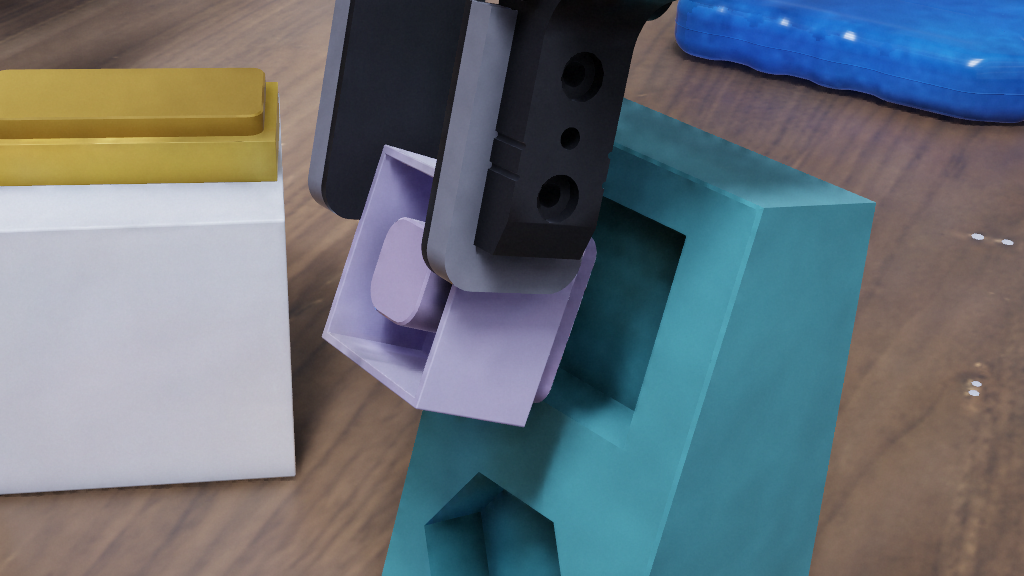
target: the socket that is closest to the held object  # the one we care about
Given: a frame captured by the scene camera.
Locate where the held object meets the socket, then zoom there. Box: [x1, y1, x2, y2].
[190, 20, 740, 570]
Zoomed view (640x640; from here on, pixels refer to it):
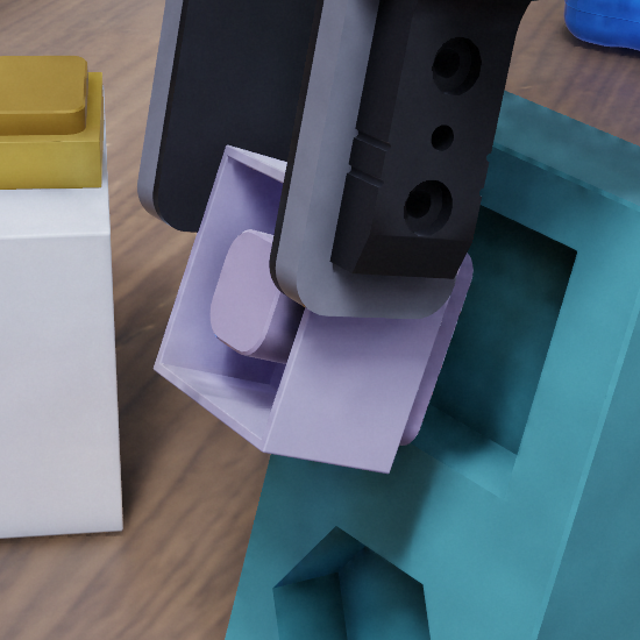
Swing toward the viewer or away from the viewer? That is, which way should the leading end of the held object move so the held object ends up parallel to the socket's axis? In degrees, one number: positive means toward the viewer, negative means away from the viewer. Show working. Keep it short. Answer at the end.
If it were straight, the held object would be seen about 43° from end-on
It's seen about 54° from end-on
Its tail end leans 54 - 43 = 11° away from the viewer, so its leading end points toward the viewer
=> -11
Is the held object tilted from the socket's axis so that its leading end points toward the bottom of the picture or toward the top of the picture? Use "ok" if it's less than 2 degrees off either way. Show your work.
Leading end at (392, 325)
20 mm back along its center line: (268, 296)
If it were straight, that would be at (285, 337)
The difference has a component of 42.5 px toward the top of the picture
At about 7.92 px/mm, that's 42.5 / 7.92 = 5.4 mm
Its tail end leans asin(5.4 / 20) = 16° that way, so its leading end points toward the bottom of the picture
=> down
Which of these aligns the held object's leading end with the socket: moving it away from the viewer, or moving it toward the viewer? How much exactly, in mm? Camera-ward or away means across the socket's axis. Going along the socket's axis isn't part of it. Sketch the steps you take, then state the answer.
Leading end at (392, 325), socket at (441, 325)
Gap along the axis ≈ 7.3 mm
Pushed straight in, it lands at (428, 321)
Its miss has a component of 13.0 px away from the viewer
Scale that way ≈ 5.52 px/mm
Offset = 13.0 / 5.52 = 2.4 mm
=> toward, 2.4 mm
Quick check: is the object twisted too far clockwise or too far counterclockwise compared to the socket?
counterclockwise
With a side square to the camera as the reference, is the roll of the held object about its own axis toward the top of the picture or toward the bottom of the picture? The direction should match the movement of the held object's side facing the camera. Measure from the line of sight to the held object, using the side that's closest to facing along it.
down
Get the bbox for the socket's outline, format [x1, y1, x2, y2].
[323, 157, 577, 500]
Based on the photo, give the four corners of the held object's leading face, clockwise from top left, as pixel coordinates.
(372, 207), (481, 257), (413, 453), (312, 386)
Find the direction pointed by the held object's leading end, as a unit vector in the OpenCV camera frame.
[0.79, 0.19, 0.58]
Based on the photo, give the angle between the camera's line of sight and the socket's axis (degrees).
41 degrees
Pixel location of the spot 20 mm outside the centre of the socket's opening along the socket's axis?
(339, 336)
